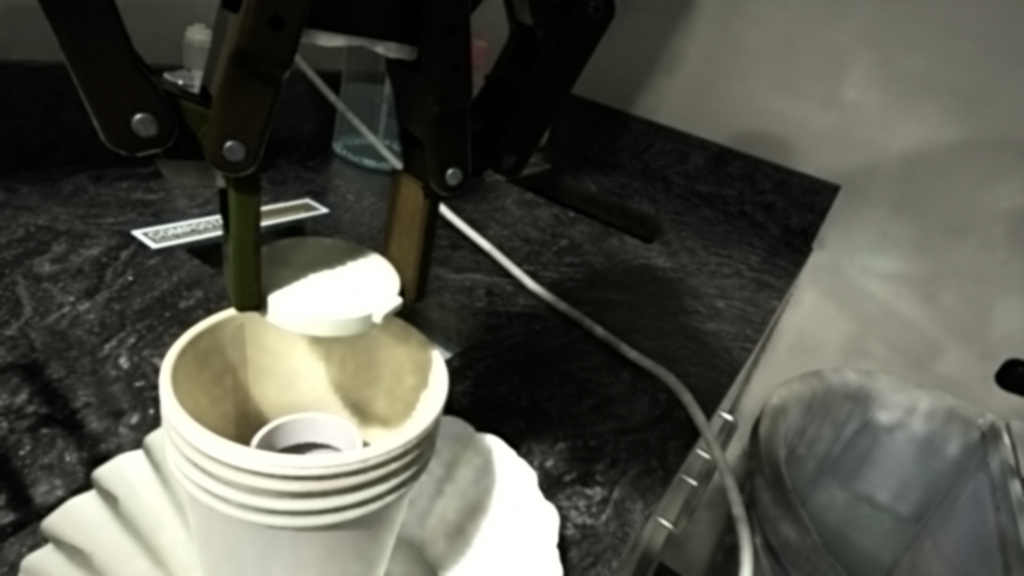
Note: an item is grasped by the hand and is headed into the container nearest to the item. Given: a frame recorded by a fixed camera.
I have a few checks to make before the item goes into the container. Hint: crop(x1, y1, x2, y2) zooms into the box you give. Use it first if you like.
crop(50, 146, 480, 576)
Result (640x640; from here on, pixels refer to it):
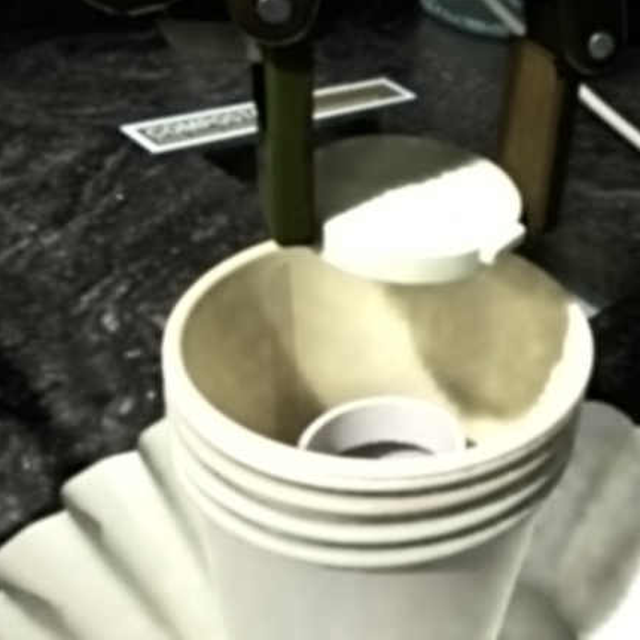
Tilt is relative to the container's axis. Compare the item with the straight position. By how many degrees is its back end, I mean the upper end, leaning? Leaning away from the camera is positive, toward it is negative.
-3°
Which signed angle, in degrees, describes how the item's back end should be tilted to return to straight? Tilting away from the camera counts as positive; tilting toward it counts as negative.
+3°
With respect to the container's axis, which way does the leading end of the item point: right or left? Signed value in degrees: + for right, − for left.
-1
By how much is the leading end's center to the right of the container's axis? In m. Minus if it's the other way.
0.000
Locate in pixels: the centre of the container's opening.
(394, 326)
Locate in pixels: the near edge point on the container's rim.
(380, 461)
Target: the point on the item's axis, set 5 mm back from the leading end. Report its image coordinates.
(410, 198)
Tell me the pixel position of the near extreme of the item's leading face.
(400, 284)
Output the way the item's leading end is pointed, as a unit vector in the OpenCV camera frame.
[-0.27, 0.83, 0.48]
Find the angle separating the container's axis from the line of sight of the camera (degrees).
53
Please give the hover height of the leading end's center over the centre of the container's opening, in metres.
0.026
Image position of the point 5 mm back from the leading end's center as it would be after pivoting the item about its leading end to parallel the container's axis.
(409, 197)
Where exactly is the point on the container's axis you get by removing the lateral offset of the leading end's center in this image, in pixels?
(405, 220)
